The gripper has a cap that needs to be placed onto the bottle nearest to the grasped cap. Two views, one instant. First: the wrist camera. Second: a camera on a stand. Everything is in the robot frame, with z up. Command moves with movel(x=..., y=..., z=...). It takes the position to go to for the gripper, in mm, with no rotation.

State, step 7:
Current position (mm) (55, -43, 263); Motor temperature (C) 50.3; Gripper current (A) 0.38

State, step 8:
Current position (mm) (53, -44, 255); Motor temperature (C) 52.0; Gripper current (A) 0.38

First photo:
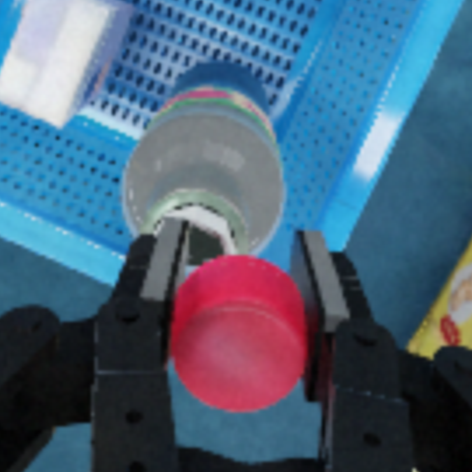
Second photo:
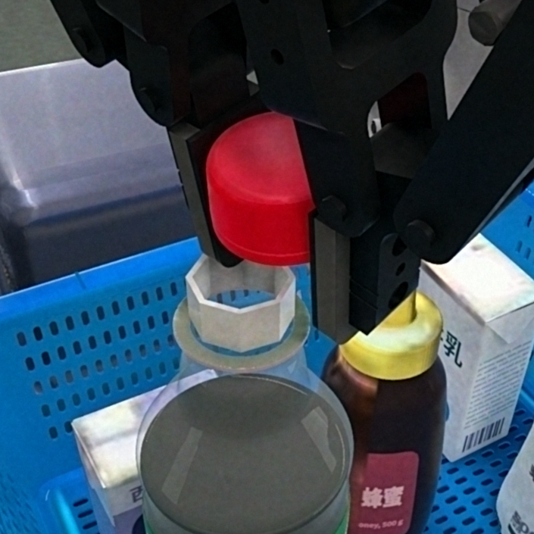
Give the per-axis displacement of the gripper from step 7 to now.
(-2, -1, -8)
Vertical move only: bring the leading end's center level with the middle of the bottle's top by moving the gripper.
movel(x=53, y=-44, z=230)
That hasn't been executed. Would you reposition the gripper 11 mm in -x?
movel(x=42, y=-44, z=255)
